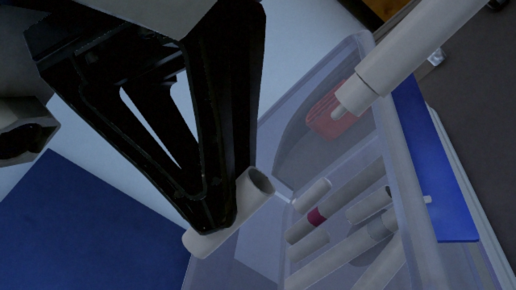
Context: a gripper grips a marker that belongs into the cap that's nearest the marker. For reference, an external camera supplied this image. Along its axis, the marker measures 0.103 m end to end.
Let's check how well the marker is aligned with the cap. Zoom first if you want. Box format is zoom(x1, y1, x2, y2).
zoom(200, 0, 470, 270)
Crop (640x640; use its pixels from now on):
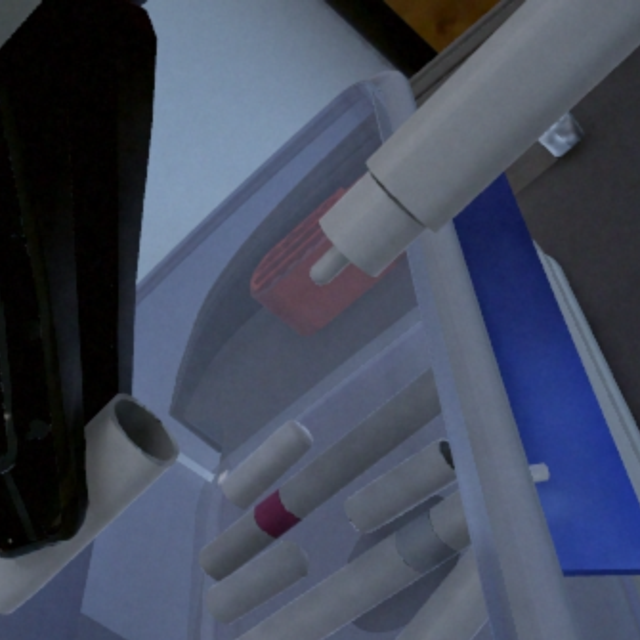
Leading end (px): (313, 281)
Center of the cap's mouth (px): (144, 429)
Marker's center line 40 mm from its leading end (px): (557, 45)
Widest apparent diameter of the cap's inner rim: 78 px
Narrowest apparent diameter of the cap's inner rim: 33 px
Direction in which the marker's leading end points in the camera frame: [-0.64, 0.66, 0.39]
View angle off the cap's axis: 65°

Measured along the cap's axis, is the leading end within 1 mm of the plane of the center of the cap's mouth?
No
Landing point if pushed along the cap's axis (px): (155, 434)
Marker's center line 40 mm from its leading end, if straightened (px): (557, 45)

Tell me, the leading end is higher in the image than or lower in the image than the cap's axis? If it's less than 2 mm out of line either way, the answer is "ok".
ok

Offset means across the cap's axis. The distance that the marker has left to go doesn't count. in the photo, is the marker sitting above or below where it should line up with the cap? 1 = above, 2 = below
2

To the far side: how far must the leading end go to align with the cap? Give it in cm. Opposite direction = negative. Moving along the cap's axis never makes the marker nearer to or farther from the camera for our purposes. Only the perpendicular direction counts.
-0.15

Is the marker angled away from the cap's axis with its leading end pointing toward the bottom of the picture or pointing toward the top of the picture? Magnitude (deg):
0°

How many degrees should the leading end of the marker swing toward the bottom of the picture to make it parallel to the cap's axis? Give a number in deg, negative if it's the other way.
0
